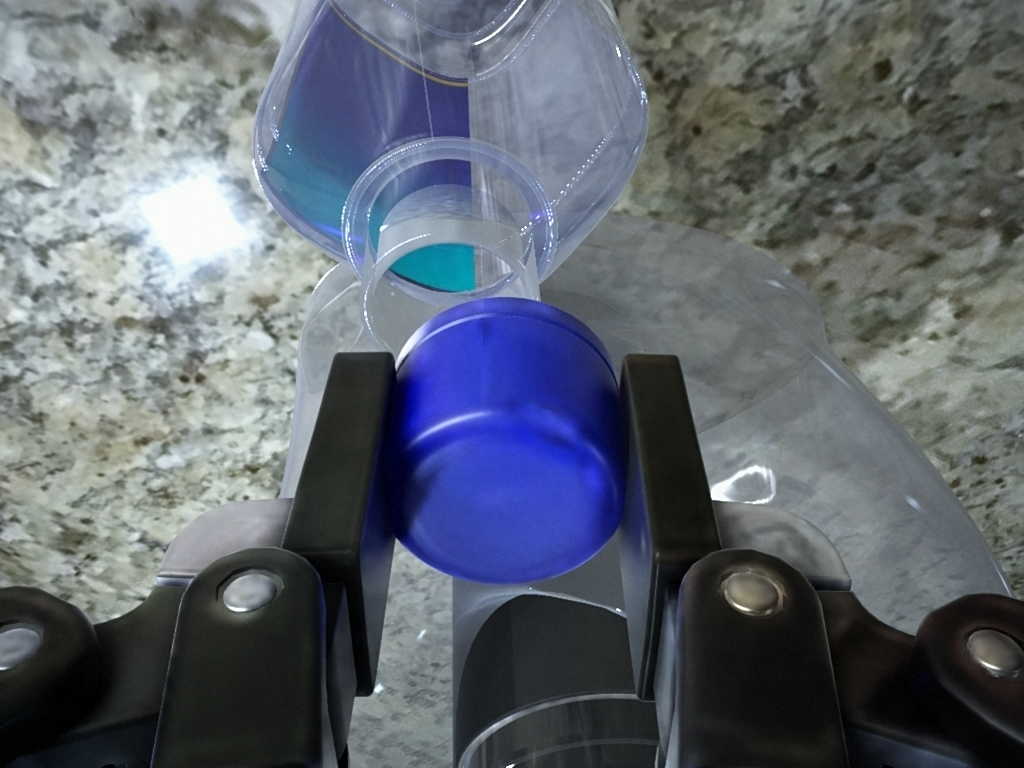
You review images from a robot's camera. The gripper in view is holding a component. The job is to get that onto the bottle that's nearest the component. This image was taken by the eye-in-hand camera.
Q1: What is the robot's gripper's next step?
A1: Swing the component's rear end 2.9° right and 4.2° away from the camera, pivoting on its leading end. Shift the component 7.1 mm left and 7.2 mm toward the camera. Then guide it straight on.
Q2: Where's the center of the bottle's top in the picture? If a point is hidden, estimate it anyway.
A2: [450, 310]
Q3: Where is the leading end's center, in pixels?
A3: [504, 392]
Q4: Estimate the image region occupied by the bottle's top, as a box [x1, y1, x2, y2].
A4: [358, 232, 541, 379]
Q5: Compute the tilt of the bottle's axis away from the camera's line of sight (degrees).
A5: 35.9°
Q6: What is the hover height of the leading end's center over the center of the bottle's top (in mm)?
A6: 9.5 mm
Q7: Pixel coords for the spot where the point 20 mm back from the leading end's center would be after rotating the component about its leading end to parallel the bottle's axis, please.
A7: [512, 499]
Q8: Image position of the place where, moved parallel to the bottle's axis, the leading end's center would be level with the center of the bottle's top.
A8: [502, 349]
